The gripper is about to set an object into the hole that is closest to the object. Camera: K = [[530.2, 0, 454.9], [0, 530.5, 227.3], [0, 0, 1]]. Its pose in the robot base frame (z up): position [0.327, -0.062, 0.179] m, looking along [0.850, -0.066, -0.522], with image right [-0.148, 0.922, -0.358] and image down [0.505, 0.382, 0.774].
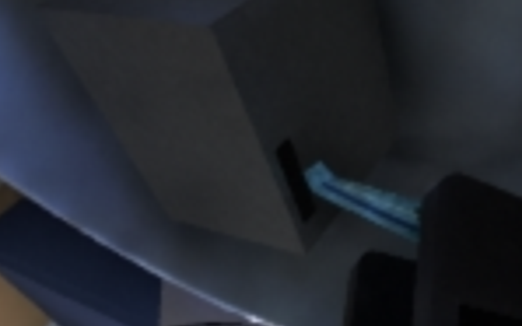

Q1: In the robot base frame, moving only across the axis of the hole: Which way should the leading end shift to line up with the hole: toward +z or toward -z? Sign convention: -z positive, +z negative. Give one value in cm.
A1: -0.09
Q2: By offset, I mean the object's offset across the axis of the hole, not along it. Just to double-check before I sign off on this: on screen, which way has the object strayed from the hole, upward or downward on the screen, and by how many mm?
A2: Upward, 2.0 mm
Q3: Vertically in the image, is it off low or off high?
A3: High
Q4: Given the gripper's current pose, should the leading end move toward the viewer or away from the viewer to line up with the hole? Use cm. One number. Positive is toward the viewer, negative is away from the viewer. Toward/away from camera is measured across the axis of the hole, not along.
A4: -0.14
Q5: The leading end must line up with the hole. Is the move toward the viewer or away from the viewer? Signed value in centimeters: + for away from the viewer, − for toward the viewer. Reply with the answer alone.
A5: 0.14
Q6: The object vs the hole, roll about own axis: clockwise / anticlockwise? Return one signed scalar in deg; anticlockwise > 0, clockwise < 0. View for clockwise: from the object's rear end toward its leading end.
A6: -4
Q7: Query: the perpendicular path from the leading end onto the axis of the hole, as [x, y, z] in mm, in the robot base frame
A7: [2.2, 0.7, 0.9]
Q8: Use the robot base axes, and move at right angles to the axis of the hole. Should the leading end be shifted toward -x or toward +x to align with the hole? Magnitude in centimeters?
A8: +x, 0.22 cm
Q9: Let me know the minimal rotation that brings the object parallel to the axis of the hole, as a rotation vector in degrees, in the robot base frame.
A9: [-7, -2, 6]
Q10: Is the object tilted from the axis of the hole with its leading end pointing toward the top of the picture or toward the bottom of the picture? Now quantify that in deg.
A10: Up, 10°
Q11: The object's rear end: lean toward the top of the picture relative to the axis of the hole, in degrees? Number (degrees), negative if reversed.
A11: -10
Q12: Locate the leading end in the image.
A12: (306, 175)
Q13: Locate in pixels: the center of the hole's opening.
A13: (297, 183)
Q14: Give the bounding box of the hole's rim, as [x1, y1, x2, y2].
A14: [274, 136, 316, 225]
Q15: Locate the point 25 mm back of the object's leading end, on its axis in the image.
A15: (407, 218)
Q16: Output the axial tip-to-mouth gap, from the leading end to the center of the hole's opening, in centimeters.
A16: 0.28 cm
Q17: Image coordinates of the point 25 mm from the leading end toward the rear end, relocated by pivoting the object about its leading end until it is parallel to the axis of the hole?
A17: (413, 197)
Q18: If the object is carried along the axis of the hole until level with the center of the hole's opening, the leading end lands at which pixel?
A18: (295, 172)
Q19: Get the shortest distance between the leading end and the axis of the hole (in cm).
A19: 0.25 cm
